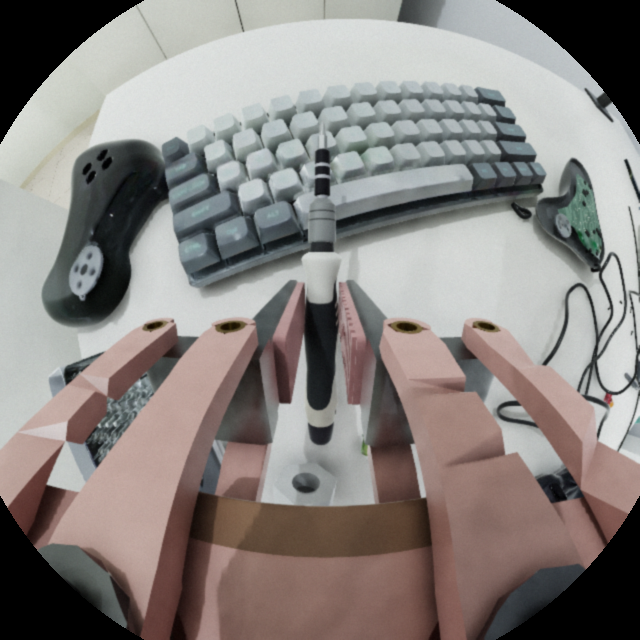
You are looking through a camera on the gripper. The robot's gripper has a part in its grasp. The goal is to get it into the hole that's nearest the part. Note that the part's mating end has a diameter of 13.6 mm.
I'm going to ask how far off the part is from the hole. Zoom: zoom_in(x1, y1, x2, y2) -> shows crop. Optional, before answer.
zoom_in(250, 290, 460, 500)
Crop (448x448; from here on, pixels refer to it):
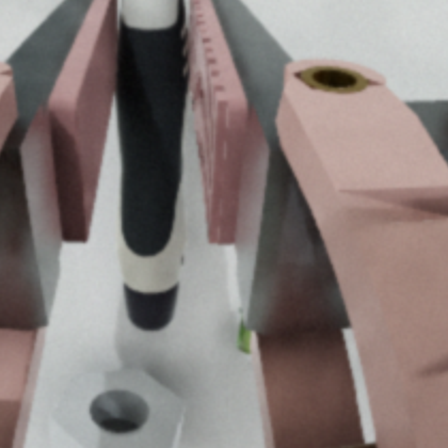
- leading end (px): (150, 322)
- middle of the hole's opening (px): (119, 410)
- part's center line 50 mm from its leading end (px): (152, 138)
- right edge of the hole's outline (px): (150, 413)
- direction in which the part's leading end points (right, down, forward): [-0.01, 0.97, 0.23]
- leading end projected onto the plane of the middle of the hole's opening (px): (143, 391)

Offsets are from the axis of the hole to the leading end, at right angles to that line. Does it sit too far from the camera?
Yes.

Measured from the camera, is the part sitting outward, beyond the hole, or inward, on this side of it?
Outward

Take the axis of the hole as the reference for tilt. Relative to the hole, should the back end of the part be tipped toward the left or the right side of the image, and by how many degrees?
Toward the right side, 4.2 degrees

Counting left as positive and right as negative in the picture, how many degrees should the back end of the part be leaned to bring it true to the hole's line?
-4.2°

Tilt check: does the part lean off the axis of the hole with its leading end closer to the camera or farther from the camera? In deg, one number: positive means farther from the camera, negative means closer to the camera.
+1.4
